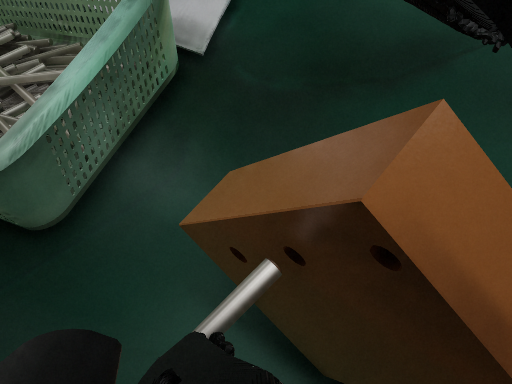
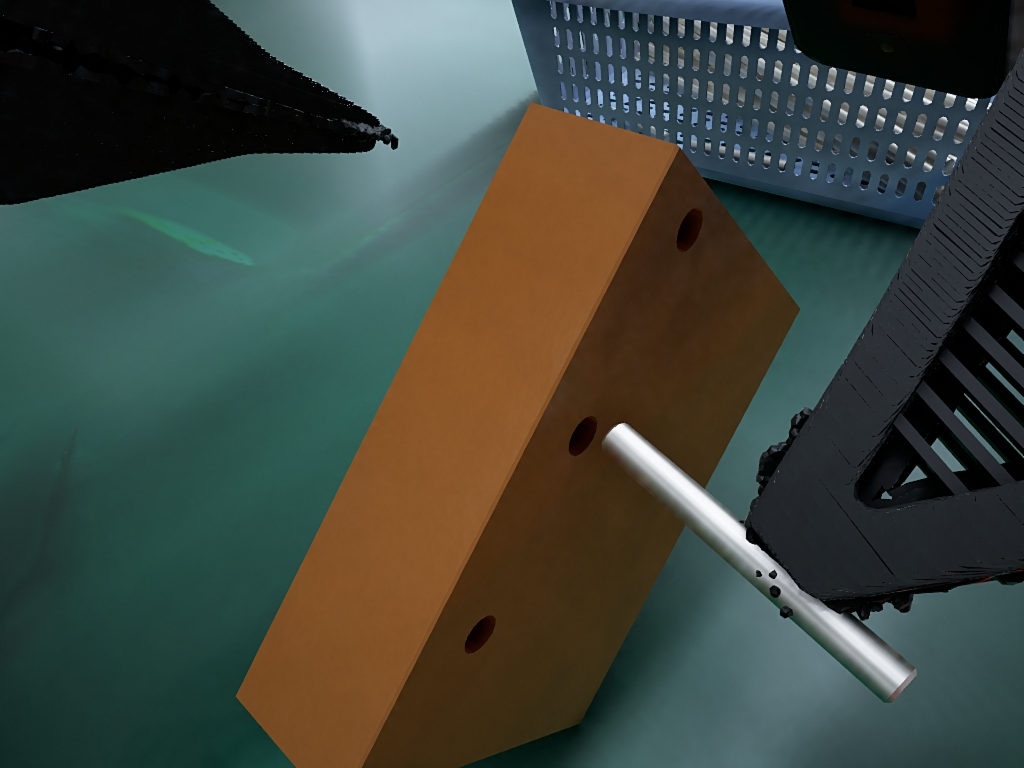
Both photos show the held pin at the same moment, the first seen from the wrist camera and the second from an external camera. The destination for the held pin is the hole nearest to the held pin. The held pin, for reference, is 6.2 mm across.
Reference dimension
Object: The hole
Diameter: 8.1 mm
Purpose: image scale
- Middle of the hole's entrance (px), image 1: (294, 256)
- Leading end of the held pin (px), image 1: (275, 264)
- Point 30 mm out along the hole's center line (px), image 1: (224, 340)
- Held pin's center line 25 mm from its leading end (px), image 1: (207, 332)
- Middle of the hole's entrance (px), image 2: (583, 436)
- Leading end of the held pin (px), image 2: (612, 435)
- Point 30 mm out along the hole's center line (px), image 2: (732, 521)
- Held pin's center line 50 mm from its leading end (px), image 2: (870, 659)
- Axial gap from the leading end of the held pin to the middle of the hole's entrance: 6.8 mm
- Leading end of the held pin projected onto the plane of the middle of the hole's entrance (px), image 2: (581, 417)
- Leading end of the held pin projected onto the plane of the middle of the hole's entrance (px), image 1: (290, 246)

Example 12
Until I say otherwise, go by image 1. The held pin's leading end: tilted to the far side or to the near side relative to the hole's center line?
Near side

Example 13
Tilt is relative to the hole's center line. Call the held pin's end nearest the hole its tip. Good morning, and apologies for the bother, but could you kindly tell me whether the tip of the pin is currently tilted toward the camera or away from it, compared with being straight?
Toward

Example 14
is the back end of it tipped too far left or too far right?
left

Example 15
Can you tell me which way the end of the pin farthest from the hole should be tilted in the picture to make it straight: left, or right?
Right

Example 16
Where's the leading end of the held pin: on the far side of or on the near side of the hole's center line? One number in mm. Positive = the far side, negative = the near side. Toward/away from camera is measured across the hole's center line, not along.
-4.1

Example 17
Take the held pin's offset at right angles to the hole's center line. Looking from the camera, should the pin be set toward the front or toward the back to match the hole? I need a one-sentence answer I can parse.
It should be set toward the back.
